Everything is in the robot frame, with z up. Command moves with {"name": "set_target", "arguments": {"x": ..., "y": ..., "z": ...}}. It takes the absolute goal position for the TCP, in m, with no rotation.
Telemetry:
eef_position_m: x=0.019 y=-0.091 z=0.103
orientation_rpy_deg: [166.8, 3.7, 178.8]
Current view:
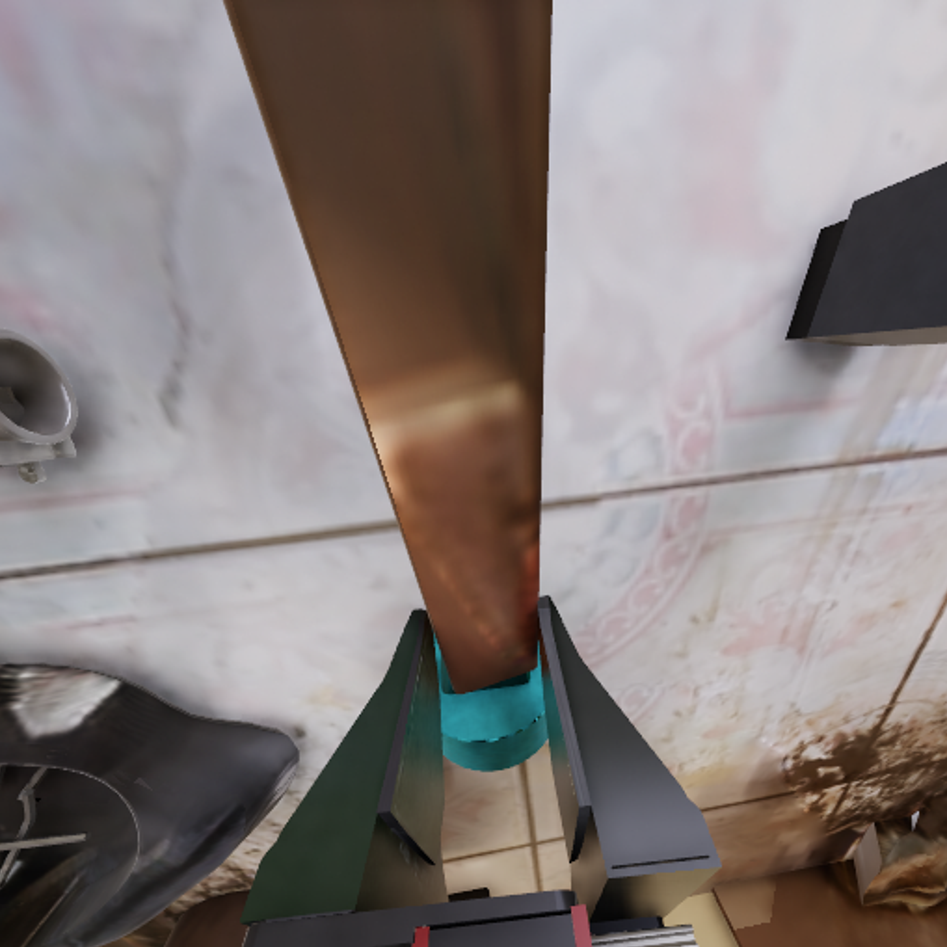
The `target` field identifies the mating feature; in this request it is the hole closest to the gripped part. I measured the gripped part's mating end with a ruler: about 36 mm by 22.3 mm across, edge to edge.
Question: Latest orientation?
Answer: [166.8, 3.7, 178.8]
